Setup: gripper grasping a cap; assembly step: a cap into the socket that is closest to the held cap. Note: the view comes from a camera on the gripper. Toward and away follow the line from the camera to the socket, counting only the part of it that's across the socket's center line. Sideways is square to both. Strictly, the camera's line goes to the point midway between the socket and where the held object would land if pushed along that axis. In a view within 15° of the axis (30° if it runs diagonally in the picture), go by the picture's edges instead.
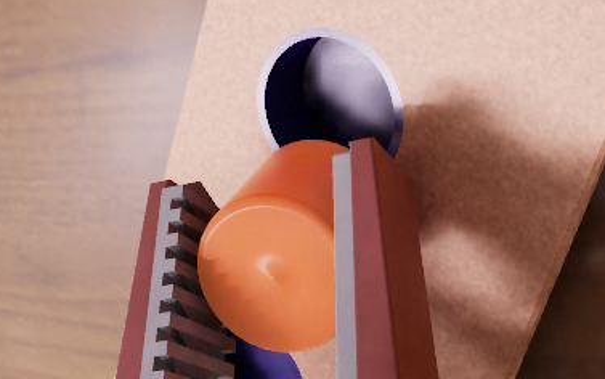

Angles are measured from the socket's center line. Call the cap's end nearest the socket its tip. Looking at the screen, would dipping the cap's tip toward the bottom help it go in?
Yes
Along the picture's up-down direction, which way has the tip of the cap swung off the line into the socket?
Upward
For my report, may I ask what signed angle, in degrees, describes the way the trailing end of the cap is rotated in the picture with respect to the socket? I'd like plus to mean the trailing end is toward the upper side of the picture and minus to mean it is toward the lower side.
-9°
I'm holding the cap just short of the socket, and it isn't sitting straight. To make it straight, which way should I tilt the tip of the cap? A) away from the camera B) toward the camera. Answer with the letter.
B
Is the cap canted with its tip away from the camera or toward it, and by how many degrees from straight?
Tip away from the camera, 9°
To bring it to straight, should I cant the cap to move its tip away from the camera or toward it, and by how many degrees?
Tip toward the camera, 9°
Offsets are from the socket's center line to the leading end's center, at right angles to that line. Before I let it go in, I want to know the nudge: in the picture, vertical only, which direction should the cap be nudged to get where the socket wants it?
Up
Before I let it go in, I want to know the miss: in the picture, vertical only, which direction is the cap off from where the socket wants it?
Down
